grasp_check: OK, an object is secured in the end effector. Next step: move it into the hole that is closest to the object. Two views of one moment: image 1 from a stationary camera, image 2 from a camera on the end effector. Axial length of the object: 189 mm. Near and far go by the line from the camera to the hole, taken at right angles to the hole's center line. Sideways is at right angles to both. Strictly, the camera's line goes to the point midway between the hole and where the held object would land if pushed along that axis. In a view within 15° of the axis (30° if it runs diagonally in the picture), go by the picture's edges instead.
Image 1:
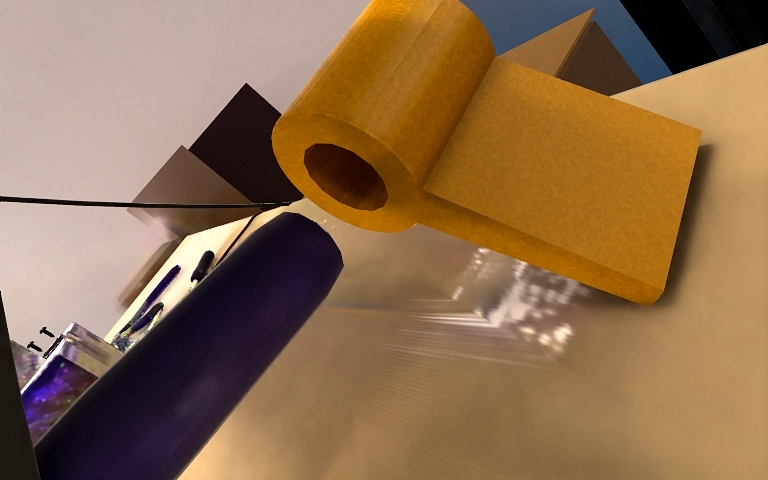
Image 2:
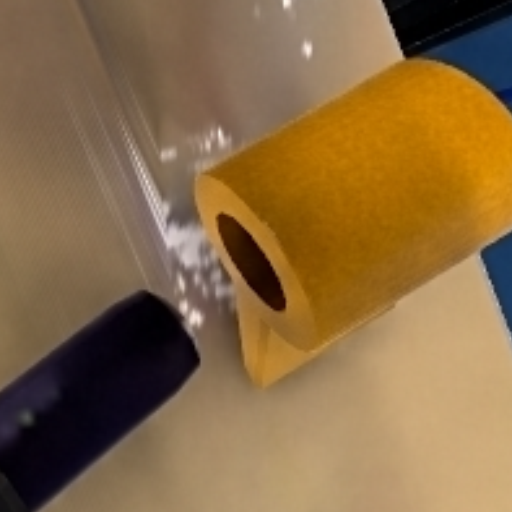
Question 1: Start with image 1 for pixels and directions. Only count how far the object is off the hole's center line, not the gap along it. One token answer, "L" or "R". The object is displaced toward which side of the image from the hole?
R
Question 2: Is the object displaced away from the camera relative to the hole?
No
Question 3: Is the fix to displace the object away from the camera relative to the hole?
Yes
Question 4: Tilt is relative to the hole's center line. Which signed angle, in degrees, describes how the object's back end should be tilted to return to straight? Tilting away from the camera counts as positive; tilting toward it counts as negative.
+7°
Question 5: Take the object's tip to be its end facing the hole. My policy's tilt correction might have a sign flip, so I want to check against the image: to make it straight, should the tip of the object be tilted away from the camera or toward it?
The tip should be tilted toward the camera.
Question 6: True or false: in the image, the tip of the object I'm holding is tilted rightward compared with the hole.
True
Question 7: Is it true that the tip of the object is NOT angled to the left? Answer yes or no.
yes
